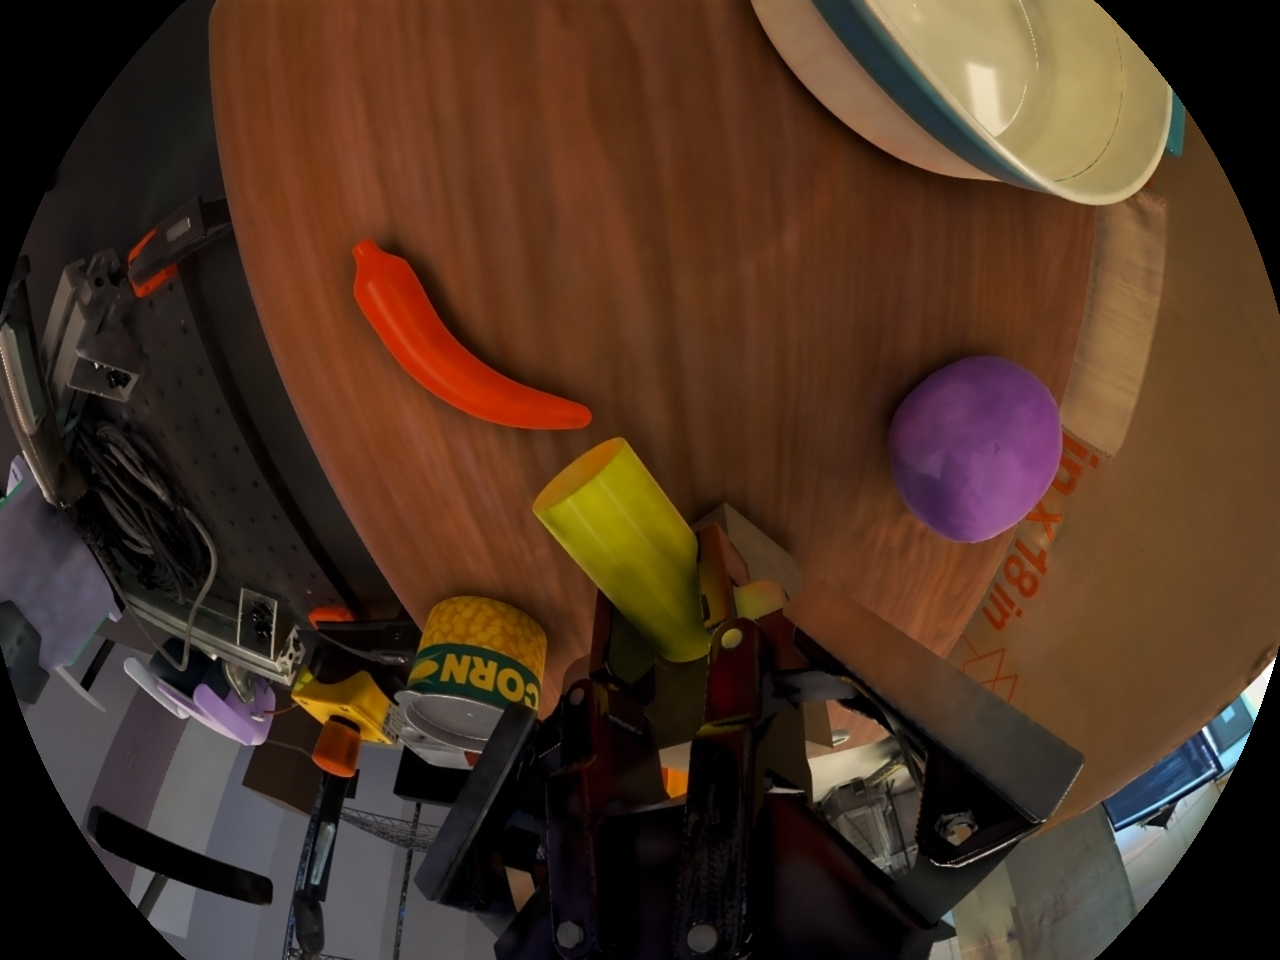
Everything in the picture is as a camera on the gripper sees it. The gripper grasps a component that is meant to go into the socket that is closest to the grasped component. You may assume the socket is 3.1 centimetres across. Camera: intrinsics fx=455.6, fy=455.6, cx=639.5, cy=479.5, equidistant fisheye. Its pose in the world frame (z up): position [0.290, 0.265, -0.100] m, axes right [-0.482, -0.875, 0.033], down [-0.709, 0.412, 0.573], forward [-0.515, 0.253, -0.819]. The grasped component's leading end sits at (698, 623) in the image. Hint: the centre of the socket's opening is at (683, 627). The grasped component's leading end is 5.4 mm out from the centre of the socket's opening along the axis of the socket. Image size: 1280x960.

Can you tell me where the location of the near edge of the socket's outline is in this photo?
(711, 642)
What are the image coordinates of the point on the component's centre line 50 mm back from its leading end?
(598, 501)
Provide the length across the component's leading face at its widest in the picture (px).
97 px
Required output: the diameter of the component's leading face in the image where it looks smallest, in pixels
57 px
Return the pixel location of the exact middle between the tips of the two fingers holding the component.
(671, 569)
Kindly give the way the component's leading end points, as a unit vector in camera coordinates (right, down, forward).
[0.57, 0.76, 0.31]
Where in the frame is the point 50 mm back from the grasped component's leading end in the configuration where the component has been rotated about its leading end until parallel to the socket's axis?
(564, 545)
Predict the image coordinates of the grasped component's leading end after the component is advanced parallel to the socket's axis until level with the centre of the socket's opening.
(710, 629)
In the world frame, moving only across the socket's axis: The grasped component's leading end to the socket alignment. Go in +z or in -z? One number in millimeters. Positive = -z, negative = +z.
7.1
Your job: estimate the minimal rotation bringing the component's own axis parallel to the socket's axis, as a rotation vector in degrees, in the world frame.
[4, -11, 12]
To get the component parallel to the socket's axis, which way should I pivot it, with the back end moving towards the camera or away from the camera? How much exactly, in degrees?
towards, 1°
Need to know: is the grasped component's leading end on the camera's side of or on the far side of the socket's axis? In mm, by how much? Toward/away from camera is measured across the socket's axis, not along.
camera's side, 12.1 mm
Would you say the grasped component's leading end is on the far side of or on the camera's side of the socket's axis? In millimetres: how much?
camera's side, 12.1 mm
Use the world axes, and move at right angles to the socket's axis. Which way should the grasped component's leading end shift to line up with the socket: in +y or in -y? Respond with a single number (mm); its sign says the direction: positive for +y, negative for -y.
9.8
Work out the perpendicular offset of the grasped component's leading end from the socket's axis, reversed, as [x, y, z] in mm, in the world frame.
[-3.3, 9.8, -7.1]
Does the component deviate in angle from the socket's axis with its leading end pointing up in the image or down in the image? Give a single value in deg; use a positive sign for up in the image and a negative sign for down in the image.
-17
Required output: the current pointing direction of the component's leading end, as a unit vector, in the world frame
[-0.97, -0.11, 0.20]
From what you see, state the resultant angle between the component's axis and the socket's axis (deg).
17°
